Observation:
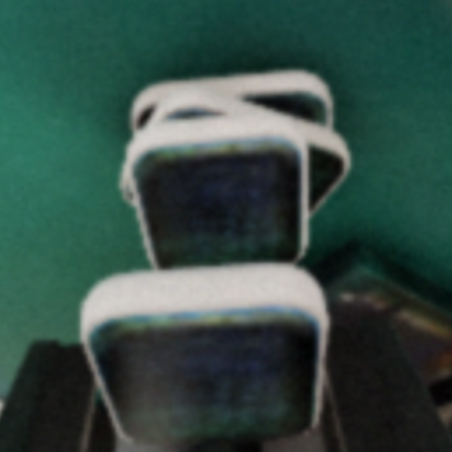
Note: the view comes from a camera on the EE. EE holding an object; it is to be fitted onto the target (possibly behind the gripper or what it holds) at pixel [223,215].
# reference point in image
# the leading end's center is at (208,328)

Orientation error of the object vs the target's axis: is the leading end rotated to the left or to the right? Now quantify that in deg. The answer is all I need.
0 degrees
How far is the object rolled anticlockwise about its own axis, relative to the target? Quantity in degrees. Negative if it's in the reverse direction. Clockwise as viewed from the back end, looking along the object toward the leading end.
-1
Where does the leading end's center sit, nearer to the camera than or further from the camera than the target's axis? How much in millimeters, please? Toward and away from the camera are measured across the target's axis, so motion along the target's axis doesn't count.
nearer, 7.7 mm
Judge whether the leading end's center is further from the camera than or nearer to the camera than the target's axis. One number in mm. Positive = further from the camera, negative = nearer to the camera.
-7.7
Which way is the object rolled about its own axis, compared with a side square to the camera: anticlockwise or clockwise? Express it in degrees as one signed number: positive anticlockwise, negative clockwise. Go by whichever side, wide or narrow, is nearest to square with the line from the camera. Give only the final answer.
3
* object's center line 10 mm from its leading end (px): (210,384)
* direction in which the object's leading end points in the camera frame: [-0.02, -0.65, 0.76]
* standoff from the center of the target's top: 30.6 mm
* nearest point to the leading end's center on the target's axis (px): (234,348)
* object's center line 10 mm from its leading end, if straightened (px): (211,384)
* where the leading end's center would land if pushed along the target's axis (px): (201,194)
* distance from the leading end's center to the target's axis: 8.8 mm
